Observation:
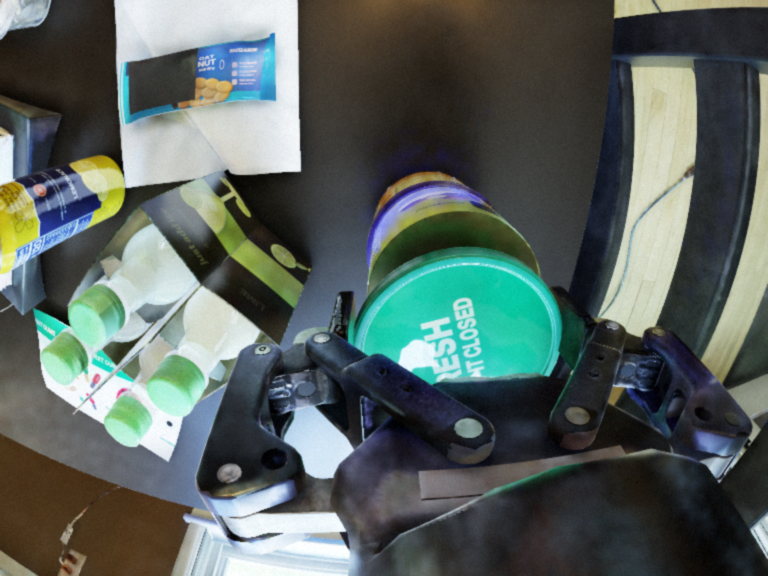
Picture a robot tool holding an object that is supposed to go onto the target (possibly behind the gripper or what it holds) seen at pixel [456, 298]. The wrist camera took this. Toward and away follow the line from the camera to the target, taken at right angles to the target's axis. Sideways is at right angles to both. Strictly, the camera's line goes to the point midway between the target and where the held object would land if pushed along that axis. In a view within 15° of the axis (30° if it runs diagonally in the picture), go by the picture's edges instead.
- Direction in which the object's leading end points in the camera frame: [0.00, -0.43, 0.90]
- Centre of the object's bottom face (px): (458, 347)
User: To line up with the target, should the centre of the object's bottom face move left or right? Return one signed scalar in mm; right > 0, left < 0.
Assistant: 5.6
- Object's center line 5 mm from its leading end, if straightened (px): (460, 354)
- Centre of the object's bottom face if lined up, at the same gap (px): (467, 328)
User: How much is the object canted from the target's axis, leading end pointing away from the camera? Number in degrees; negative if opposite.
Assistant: 0
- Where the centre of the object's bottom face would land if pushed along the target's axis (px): (449, 315)
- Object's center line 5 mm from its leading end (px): (460, 354)
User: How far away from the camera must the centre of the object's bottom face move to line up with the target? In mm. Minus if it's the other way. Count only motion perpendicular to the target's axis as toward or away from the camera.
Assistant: -7.7
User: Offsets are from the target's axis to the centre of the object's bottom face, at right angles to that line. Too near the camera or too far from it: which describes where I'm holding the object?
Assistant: Too far from it.
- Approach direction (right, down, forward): [0.01, -0.43, 0.90]
